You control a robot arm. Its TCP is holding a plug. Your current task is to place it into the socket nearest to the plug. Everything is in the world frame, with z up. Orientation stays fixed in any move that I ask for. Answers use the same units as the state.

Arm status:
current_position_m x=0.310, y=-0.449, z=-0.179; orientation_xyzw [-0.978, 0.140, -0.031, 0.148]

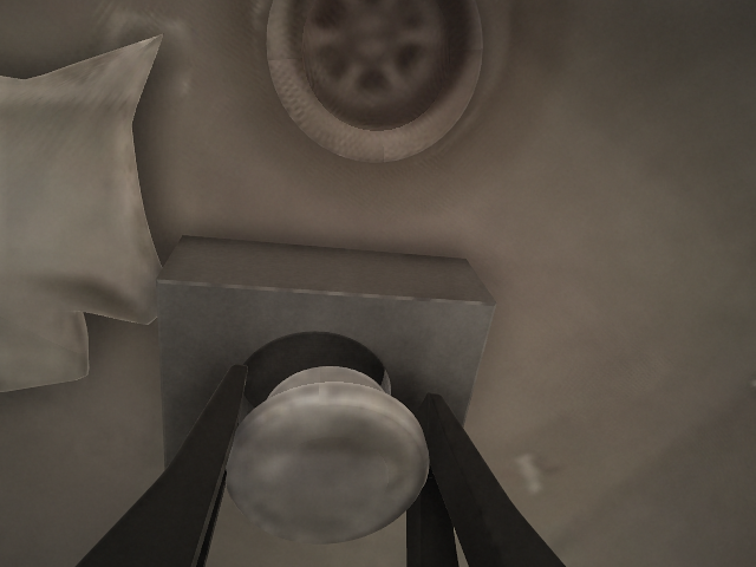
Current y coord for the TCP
-0.449 m
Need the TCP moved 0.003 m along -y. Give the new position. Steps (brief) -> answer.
Now at x=0.310, y=-0.449, z=-0.179
Move by x=0.000, y=-0.003, z=0.000
x: 0.310 + 0.000 = 0.310
y: -0.449 - 0.003 = -0.452
z: -0.179 + 0.000 = -0.179
Final answer: x=0.310, y=-0.452, z=-0.179
